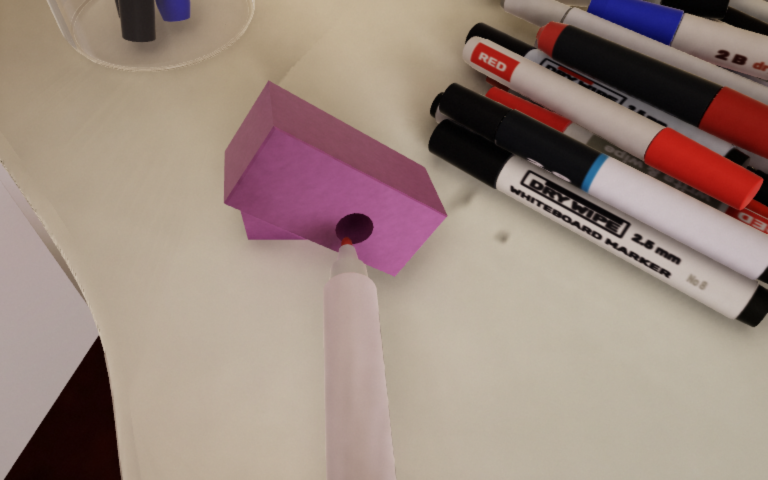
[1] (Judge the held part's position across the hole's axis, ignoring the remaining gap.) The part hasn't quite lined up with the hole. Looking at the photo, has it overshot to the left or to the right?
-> It has overshot to the left.

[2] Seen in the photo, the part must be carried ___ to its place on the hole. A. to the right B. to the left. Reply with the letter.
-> A

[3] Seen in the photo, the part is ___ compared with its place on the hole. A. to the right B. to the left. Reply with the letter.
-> B

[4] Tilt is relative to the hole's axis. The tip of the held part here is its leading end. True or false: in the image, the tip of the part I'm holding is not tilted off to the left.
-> True

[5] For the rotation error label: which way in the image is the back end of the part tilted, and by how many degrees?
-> Left, 6°
